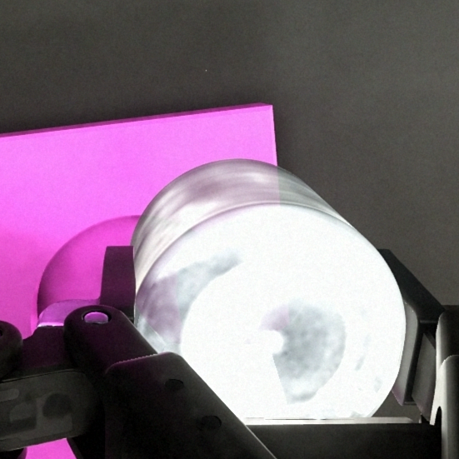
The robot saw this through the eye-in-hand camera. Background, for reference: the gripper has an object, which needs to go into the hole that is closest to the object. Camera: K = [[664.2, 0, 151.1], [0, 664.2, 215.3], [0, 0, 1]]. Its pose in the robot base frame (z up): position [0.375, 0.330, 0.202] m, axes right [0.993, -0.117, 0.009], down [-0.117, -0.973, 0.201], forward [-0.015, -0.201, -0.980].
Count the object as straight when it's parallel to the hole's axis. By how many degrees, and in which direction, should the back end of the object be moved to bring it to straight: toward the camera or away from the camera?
4°, toward the camera
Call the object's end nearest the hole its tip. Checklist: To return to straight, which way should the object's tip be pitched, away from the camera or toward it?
The tip should be pitched 4° away from the camera.
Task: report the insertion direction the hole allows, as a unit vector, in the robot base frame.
[0.00, 0.00, -1.00]
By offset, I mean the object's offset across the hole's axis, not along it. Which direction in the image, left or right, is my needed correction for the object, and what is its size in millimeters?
Left, 29.2 mm
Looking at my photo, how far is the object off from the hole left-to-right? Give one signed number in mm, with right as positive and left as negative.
+29.2 mm
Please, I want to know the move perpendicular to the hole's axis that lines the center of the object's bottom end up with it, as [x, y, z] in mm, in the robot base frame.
[-28.6, -14.6, 0.0]
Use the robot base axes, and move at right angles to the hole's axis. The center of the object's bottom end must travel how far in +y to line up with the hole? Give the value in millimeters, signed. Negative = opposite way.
-14.6
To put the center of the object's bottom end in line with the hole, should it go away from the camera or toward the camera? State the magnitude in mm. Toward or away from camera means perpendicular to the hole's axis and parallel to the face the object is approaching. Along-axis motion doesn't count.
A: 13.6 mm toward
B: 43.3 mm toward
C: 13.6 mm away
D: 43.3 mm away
C
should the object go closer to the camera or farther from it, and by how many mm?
farther from the camera, 13.6 mm
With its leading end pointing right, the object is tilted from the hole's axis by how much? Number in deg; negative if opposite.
-1
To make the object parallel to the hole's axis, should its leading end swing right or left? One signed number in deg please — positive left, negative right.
-1
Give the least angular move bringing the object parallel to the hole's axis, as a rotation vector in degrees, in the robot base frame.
[-4, -1, 0]
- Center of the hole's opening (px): (132, 326)
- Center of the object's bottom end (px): (227, 269)
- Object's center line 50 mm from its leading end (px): (261, 351)
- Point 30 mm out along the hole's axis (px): (130, 371)
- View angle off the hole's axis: 21°
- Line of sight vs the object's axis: 21°
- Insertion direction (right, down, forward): [-0.01, -0.20, 0.98]
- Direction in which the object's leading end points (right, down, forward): [-0.03, -0.26, 0.96]
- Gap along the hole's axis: 2.9 mm
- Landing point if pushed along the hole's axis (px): (226, 266)
